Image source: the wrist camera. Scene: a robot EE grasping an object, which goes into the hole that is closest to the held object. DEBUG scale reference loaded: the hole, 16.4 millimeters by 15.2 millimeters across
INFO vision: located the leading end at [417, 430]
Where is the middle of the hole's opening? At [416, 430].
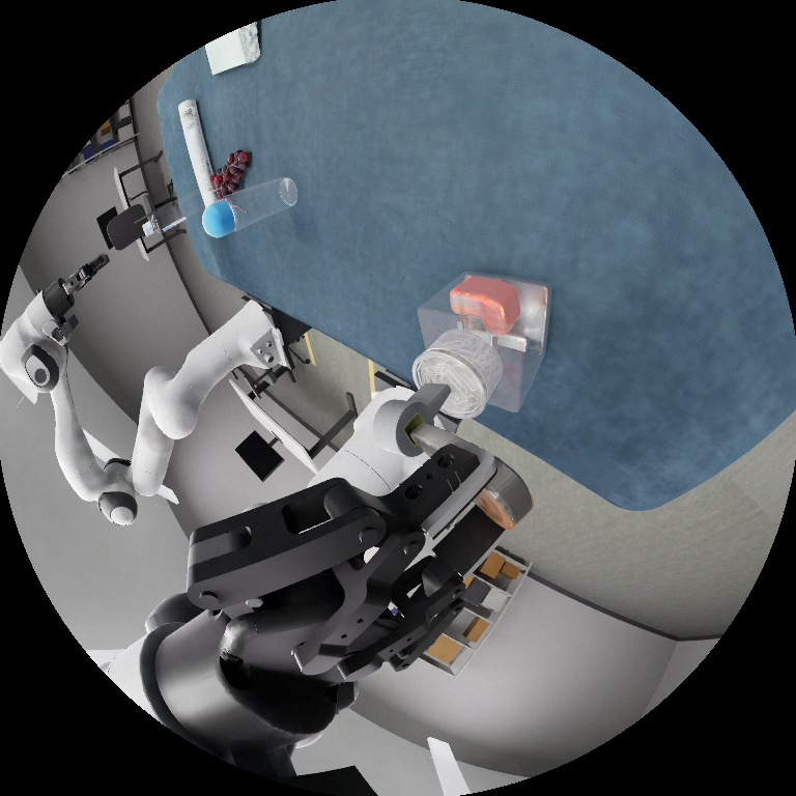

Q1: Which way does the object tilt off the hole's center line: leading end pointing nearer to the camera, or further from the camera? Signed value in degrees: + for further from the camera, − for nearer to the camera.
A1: +12
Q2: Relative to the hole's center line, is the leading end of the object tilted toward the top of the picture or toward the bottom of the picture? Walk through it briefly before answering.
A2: Leading end at [417, 430]
50 mm back along its center line: [468, 469]
If it were straight, that would be at [488, 444]
The difference has a component of 27.9 px toward the bottom of the picture
At about 2.02 px/mm, that's 27.9 / 2.02 = 13.8 mm
Its rear end leans asin(13.8 / 50) = 16° that way, so its leading end points toward the top of the picture
Final answer: up
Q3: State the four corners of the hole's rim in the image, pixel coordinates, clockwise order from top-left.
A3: [417, 412], [427, 430], [414, 447], [403, 429]
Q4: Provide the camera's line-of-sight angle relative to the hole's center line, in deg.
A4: 47°
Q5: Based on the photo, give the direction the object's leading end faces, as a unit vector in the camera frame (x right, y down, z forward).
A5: [-0.43, -0.29, 0.86]
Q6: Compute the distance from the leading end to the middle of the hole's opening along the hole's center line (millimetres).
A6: 3.4 mm
